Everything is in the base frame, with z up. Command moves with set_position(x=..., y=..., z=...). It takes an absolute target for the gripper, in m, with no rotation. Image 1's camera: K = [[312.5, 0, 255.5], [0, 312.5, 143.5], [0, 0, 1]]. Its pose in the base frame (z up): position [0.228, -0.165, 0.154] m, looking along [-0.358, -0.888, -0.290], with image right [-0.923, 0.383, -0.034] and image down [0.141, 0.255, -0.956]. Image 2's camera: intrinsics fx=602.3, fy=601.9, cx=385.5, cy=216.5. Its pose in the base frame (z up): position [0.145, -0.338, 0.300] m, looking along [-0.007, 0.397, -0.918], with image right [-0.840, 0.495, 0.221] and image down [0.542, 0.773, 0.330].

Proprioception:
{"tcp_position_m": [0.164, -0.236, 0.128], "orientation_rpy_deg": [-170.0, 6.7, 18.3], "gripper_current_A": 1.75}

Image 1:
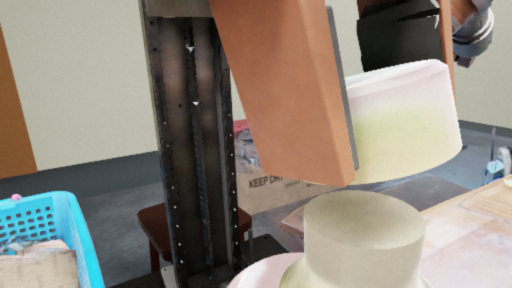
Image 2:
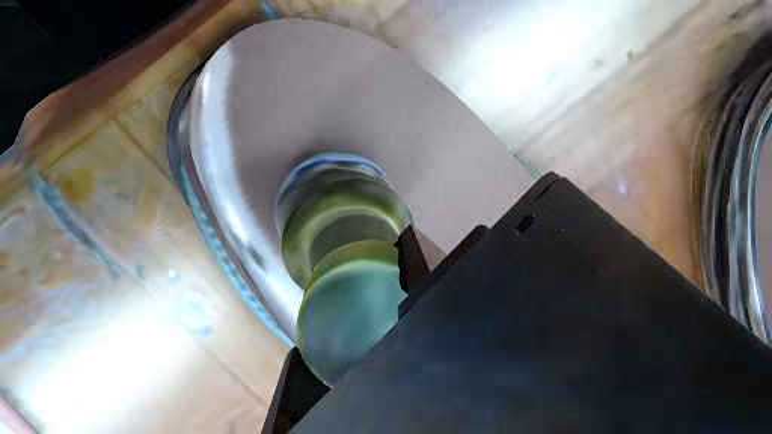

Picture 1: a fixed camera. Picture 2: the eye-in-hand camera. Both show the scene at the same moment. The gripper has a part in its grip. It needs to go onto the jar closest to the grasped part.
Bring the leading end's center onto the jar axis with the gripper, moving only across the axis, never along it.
set_position(x=0.163, y=-0.238, z=0.128)

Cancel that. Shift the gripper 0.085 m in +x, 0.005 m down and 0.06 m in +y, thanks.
set_position(x=0.249, y=-0.176, z=0.123)
